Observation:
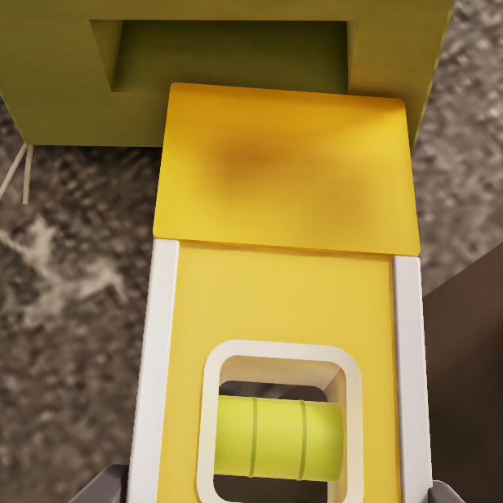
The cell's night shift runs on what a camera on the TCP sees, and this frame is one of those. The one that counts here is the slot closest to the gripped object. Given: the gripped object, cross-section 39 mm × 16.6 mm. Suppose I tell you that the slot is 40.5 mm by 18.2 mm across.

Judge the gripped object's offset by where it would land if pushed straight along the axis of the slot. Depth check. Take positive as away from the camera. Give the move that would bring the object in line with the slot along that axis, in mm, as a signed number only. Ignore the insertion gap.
-10.0

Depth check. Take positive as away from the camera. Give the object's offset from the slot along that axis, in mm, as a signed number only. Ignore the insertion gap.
+10.0

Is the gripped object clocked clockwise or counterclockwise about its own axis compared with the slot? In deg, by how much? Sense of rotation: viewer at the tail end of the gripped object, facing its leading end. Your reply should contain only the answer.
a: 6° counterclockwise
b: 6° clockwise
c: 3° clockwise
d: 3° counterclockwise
b

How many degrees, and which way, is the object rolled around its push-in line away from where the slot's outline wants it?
6° clockwise.

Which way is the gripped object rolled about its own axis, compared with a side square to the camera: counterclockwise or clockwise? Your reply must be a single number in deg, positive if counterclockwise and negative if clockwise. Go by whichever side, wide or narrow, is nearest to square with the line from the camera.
-6

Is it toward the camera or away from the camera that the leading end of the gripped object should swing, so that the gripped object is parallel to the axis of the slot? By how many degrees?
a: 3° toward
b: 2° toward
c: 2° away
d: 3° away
d

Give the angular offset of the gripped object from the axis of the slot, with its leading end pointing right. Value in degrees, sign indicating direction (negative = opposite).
0

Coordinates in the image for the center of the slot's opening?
[225, 59]

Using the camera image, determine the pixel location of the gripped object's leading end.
[285, 102]

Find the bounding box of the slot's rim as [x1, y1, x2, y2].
[89, 19, 357, 95]

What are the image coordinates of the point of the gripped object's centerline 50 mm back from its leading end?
[276, 398]

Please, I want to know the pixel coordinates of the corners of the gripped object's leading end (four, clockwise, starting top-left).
[171, 80], [404, 97], [392, 123], [171, 107]

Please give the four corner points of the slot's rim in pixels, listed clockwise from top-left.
[89, 19], [357, 20], [348, 95], [111, 92]

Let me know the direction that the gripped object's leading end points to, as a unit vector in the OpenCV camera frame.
[0.06, -0.90, 0.44]

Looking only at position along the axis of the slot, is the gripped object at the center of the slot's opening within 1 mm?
Yes

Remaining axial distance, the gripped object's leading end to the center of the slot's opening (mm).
0.6 mm

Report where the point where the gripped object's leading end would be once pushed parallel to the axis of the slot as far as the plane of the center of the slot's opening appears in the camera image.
[285, 99]

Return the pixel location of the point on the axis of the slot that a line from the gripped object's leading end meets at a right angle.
[224, 62]

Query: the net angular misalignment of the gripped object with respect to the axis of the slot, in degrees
3°
